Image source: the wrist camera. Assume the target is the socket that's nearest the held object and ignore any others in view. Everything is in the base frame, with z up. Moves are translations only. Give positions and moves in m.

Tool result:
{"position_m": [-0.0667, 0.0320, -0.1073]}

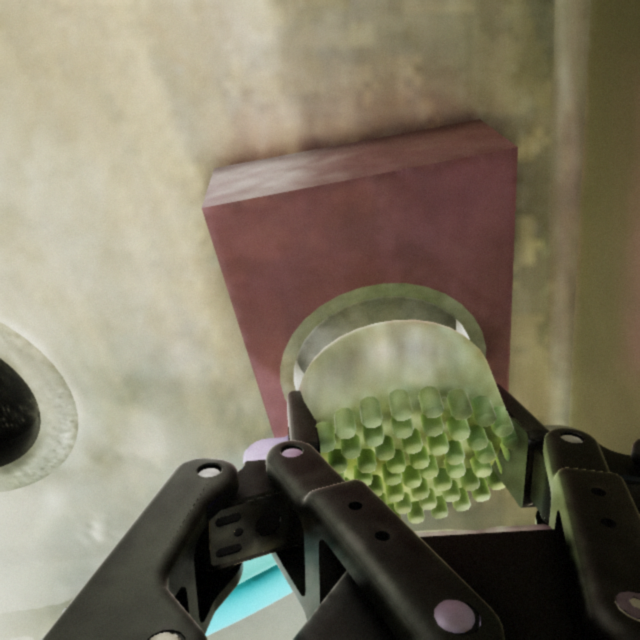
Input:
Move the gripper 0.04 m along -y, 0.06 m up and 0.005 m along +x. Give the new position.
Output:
[-0.0617, -0.0080, -0.0473]
